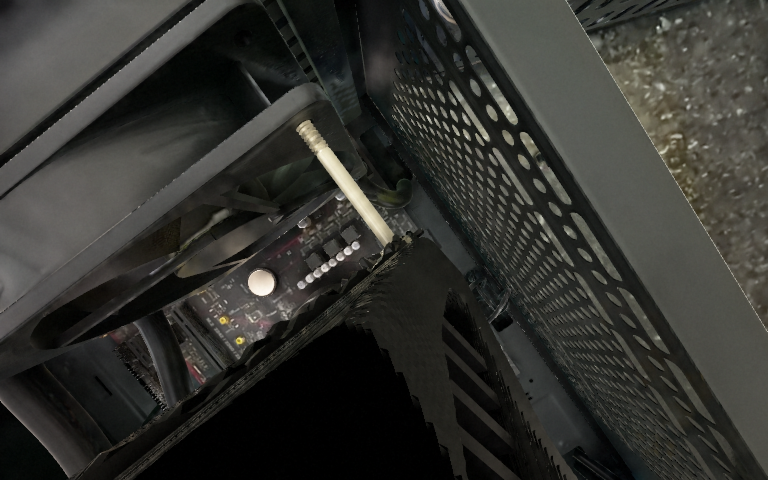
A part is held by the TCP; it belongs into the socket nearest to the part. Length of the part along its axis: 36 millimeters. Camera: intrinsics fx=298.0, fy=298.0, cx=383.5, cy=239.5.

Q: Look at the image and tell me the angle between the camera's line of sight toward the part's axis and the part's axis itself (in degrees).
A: 70
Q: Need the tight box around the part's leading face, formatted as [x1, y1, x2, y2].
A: [294, 118, 309, 129]
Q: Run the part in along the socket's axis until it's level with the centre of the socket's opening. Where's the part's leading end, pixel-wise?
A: (300, 122)
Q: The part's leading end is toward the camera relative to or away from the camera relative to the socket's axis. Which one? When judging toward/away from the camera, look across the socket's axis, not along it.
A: Toward
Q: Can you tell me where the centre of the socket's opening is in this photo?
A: (305, 125)
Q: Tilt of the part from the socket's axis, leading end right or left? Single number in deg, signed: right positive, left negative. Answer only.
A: -1
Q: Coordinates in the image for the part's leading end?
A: (301, 123)
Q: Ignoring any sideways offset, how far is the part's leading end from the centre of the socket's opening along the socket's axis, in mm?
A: 0.4 mm
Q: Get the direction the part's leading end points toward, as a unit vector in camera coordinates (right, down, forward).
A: [-0.60, -0.80, -0.10]
